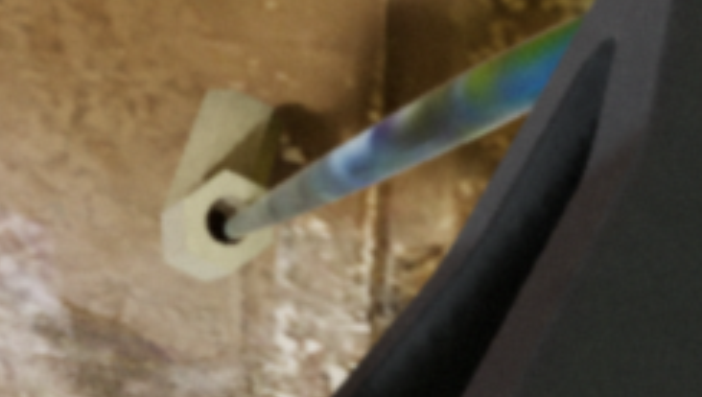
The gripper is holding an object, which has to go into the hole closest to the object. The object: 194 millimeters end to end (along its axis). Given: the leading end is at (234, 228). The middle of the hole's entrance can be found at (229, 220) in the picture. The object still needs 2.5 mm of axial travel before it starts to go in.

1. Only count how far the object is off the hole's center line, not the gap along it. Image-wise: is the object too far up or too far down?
Too far down

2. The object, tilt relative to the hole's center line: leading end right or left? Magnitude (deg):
5 deg left

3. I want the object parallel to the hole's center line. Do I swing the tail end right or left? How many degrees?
5 deg left

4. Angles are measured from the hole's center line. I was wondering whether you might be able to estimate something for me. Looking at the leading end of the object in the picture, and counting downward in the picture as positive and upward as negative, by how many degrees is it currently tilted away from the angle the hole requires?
+3°

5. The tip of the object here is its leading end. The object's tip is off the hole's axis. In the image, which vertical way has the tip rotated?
Down
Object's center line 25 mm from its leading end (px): (274, 208)
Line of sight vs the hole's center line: 10 deg
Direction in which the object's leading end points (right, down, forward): [-0.36, 0.34, 0.87]
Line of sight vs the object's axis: 16 deg
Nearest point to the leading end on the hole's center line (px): (231, 219)
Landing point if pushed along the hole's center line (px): (232, 229)
